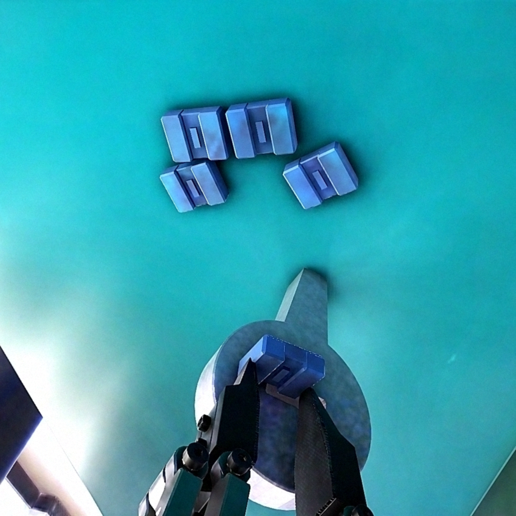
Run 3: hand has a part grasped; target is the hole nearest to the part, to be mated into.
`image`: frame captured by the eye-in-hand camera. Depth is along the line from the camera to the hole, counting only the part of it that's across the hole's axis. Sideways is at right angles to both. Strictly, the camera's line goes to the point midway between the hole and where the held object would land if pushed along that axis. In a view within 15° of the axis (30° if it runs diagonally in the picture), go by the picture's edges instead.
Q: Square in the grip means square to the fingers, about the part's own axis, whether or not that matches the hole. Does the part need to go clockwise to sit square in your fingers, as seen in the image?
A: Yes
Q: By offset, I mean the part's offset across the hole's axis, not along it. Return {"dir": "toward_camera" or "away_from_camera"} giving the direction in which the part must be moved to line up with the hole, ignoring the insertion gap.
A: {"dir": "away_from_camera"}
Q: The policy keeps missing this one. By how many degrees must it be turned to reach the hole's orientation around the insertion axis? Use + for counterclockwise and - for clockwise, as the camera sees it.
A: -7°
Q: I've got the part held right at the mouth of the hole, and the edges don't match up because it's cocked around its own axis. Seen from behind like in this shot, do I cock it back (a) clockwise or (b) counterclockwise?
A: a
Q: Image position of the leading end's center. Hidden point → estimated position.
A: (267, 379)
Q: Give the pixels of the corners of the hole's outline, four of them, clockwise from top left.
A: (269, 372), (326, 400), (324, 421), (265, 392)
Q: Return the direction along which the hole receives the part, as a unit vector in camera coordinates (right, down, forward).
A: [-0.45, 0.63, 0.63]
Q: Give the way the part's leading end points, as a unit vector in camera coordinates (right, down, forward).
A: [-0.47, 0.61, 0.64]
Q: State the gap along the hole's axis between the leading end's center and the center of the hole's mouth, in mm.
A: 1.0 mm
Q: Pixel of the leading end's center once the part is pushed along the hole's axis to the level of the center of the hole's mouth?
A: (266, 381)
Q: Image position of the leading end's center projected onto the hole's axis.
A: (297, 395)
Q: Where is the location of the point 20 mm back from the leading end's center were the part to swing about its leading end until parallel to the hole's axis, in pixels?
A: (289, 357)
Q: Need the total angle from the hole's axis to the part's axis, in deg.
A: 1°
